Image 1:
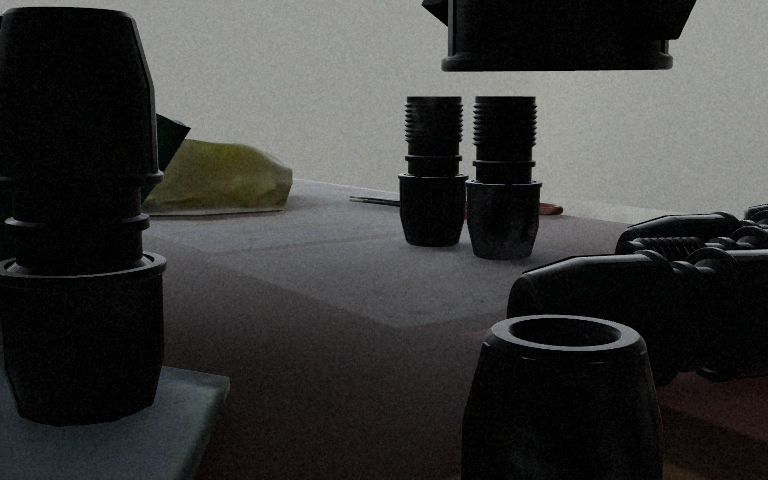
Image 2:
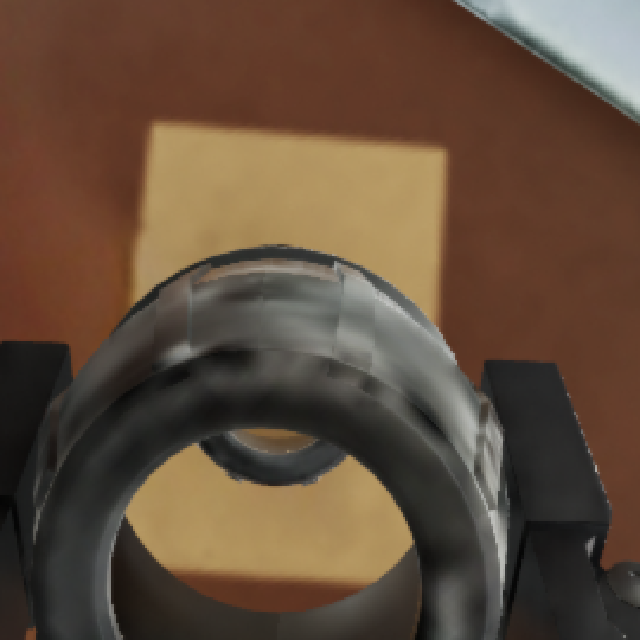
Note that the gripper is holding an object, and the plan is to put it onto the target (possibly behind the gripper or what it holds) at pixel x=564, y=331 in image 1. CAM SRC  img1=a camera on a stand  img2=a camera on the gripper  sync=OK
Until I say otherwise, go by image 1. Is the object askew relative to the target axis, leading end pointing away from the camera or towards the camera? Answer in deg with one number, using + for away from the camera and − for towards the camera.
+2
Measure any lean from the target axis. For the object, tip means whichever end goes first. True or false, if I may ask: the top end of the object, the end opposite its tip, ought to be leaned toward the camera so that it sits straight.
False
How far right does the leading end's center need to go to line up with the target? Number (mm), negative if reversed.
+3.8
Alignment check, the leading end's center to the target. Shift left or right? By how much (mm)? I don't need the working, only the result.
3.8 mm right
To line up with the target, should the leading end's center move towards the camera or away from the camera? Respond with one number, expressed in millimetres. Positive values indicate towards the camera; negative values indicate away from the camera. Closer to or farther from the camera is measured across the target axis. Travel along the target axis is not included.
-4.3
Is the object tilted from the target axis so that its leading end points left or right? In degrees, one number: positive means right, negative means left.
0
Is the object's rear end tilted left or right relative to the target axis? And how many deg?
0°
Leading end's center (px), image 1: x=554, y=70
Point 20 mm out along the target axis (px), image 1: x=567, y=241
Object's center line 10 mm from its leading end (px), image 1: x=555, y=20
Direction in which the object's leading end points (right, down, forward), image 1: [0.01, 0.98, 0.18]
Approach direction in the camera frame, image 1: [0.00, 0.99, 0.15]
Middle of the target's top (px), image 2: x=277, y=391
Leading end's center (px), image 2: x=275, y=442
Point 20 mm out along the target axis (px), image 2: x=277, y=418
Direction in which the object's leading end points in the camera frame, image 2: [0.05, 0.03, 1.00]
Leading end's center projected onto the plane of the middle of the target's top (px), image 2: x=275, y=358
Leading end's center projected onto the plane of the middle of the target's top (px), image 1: x=546, y=335
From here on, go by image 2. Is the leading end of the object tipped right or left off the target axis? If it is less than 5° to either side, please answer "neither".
neither
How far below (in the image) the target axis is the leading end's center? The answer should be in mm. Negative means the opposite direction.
-5.7
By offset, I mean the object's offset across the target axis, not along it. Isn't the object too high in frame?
Yes
